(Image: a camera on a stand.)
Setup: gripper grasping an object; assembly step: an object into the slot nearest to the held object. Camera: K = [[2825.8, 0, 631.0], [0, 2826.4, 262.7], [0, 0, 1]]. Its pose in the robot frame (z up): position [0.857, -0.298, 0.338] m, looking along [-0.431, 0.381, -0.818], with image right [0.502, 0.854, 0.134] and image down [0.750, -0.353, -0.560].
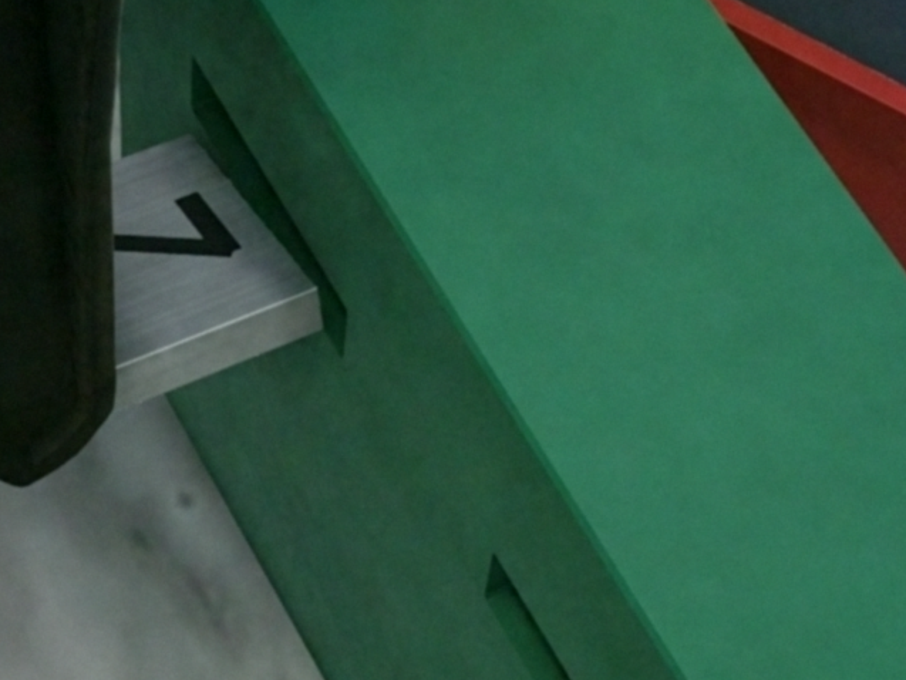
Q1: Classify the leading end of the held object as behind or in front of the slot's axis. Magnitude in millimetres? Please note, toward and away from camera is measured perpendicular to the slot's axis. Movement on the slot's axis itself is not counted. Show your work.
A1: Leading end at [255, 227], slot at [266, 205]
Gap along the axis ≈ 0.5 mm
Pushed straight in, it lands at [259, 226]
Its miss has a component of 13.5 px away from the viewer
Scale that way ≈ 2.47 px/mm
Offset = 13.5 / 2.47 = 5.5 mm
Final answer: Behind, 5.5 mm

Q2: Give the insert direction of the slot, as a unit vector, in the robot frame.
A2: [0.00, 1.00, 0.00]

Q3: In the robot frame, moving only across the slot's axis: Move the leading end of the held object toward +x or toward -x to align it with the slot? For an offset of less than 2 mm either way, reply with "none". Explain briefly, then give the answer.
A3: Move toward the bottom of the picture ≈ -1.9 mm, along [0.85, 0.00, -0.52]
Move away from the viewer ≈ -5.5 mm, along [-0.52, 0.00, -0.85]
x: -1.9 × 0.85 + -5.5 × -0.52 = 1.2 mm
Final answer: none

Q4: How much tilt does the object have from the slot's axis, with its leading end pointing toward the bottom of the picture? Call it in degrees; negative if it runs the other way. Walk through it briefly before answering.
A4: Leading end at [255, 227]
10 mm back along its center line: [174, 259]
If it were straight, that would be at [174, 259]
The difference has a component of 0.1 px toward the top of the picture
At about 9.01 px/mm, that's 0.1 / 9.01 = 0.0 mm
Its tail end leans asin(0.0 / 10) = 0° that way
Final answer: 0

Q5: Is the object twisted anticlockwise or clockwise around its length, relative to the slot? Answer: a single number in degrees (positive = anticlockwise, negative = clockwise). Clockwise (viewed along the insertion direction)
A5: 19

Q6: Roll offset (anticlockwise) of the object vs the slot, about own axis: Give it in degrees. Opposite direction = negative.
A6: 19

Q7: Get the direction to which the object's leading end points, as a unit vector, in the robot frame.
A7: [0.01, 1.00, 0.01]

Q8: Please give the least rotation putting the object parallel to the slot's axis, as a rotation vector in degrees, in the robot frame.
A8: [-1, 0, 0]

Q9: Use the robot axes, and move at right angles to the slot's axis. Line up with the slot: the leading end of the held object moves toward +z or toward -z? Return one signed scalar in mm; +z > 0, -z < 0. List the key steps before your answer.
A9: Move toward the bottom of the picture ≈ -1.9 mm, along [0.85, 0.00, -0.52]
Move away from the viewer ≈ -5.5 mm, along [-0.52, 0.00, -0.85]
z: -1.9 × -0.52 + -5.5 × -0.85 = 5.7 mm
Final answer: 5.7

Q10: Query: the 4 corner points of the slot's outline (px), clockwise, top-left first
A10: [191, 53], [347, 310], [342, 361], [191, 107]

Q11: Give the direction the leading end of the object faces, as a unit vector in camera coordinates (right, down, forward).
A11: [0.86, -0.35, 0.37]

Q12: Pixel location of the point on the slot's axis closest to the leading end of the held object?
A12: [262, 206]

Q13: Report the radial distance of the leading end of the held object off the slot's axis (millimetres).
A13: 5.8 mm
